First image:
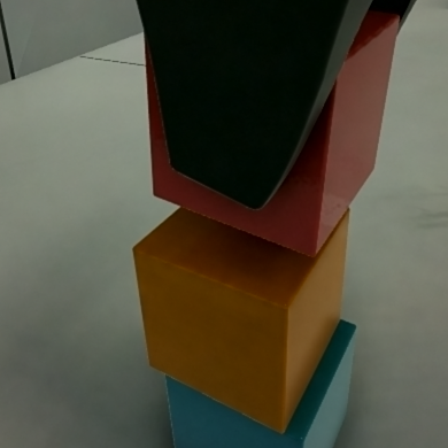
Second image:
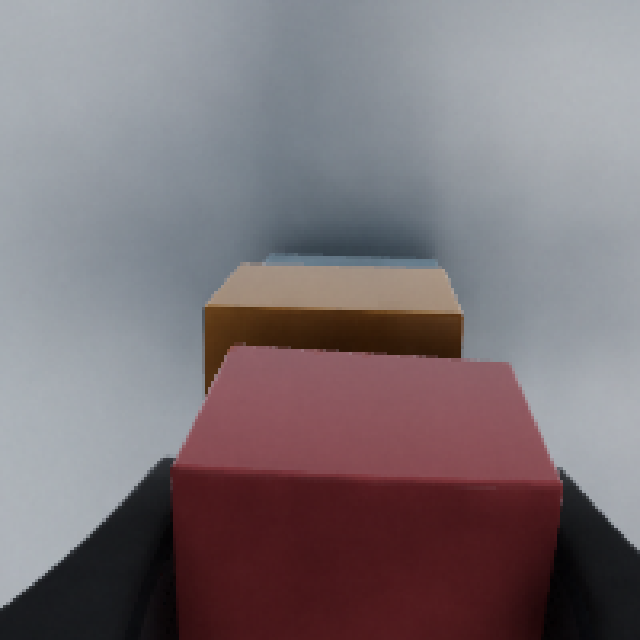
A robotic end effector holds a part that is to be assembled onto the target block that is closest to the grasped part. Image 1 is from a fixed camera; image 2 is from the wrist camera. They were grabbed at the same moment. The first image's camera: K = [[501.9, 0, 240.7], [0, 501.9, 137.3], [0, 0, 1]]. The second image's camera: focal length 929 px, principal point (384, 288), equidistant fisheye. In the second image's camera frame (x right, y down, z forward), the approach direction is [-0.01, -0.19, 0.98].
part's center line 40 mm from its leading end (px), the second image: (361, 637)
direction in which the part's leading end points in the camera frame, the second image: [-0.01, -0.24, 0.97]
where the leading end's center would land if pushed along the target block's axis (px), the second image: (366, 455)
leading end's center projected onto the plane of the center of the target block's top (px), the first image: (269, 217)
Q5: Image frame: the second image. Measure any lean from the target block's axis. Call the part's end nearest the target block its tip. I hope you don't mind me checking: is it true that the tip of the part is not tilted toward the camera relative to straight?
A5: No
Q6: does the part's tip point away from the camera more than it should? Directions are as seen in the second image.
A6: no
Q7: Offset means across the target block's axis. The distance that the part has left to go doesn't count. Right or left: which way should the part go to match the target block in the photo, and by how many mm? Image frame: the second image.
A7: Left, 5.9 mm
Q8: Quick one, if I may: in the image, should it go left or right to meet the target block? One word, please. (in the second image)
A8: left
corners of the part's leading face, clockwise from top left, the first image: (151, 197), (239, 131), (374, 170), (314, 260)
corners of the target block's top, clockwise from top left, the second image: (200, 304), (466, 312), (452, 551), (206, 543)
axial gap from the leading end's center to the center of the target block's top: 10.1 mm
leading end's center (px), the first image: (269, 183)
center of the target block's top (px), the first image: (246, 225)
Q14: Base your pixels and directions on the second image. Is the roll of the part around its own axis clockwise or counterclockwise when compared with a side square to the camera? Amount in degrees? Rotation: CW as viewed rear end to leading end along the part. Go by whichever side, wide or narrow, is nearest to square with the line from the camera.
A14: clockwise, 1°
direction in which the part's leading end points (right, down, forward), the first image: [-0.03, 0.89, 0.46]
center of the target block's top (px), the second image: (330, 434)
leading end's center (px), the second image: (365, 480)
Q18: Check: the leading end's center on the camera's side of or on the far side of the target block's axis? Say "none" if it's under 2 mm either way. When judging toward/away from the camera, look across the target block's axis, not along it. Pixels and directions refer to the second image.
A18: far side
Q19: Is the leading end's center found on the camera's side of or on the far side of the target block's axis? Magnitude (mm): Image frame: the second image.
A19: far side, 3.1 mm
